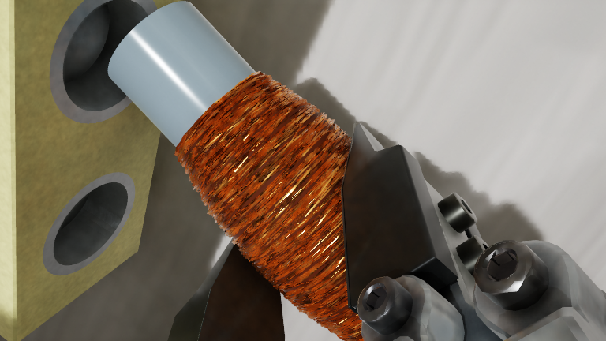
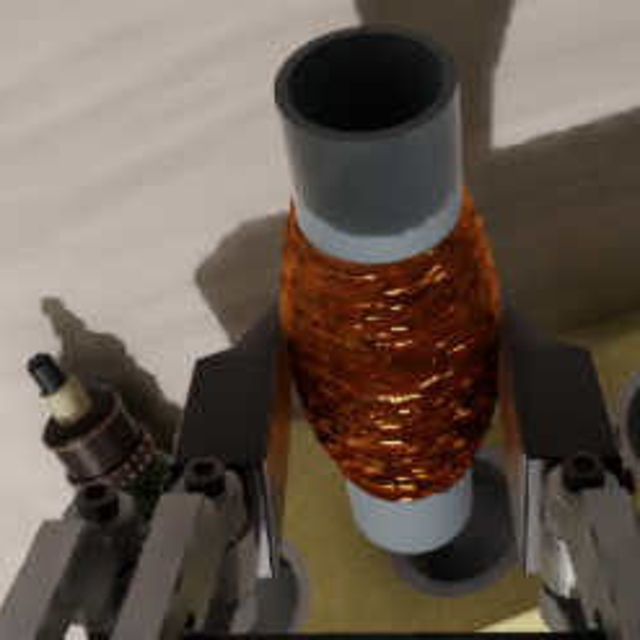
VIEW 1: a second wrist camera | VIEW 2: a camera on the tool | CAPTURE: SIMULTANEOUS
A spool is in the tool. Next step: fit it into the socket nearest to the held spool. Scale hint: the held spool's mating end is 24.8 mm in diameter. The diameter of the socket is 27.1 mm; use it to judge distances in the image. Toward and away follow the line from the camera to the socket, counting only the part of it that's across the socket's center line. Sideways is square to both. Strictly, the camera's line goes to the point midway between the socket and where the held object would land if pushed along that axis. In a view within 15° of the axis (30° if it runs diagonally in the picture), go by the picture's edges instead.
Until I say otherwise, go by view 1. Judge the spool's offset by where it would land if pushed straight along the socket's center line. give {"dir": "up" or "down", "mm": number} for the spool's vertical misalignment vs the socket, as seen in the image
{"dir": "up", "mm": 7}
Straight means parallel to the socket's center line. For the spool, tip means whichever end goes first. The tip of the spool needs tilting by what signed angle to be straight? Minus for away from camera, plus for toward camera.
-12.2°
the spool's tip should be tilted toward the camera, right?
no
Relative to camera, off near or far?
Far
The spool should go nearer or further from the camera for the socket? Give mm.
Nearer, 1 mm.
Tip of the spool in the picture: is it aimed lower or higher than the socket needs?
higher
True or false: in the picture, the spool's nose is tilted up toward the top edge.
True
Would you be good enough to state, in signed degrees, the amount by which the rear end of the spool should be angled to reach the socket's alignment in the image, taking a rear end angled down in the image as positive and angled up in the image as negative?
-19.1°
